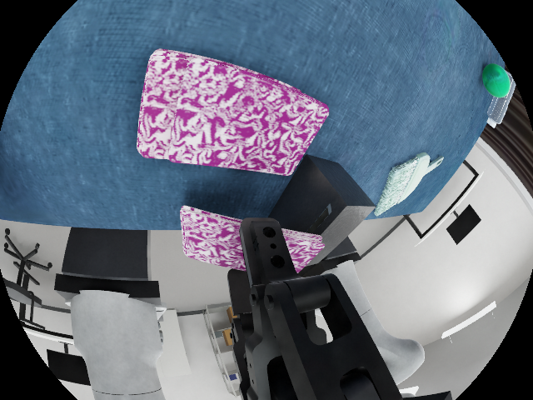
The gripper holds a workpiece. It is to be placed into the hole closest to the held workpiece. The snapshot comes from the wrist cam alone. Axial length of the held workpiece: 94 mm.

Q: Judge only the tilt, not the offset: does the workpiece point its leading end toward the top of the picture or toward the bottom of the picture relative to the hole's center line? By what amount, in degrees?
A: 17° down
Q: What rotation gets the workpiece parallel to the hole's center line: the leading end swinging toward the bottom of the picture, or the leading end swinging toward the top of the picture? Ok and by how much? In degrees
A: 17° up
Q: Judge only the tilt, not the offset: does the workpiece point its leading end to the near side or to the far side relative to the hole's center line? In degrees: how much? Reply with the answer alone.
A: 18° to the near side
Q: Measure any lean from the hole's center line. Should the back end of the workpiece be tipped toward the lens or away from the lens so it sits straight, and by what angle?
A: Toward the lens, 18°
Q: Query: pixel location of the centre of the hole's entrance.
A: [306, 236]
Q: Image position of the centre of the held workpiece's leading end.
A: [308, 262]
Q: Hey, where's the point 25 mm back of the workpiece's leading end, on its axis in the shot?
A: [276, 257]
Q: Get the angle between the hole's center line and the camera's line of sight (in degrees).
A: 47
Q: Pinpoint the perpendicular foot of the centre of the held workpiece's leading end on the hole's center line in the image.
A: [303, 236]
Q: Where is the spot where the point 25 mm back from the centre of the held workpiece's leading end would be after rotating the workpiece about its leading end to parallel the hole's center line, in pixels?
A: [281, 267]
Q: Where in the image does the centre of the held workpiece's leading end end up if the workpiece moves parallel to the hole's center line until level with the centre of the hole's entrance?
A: [311, 261]
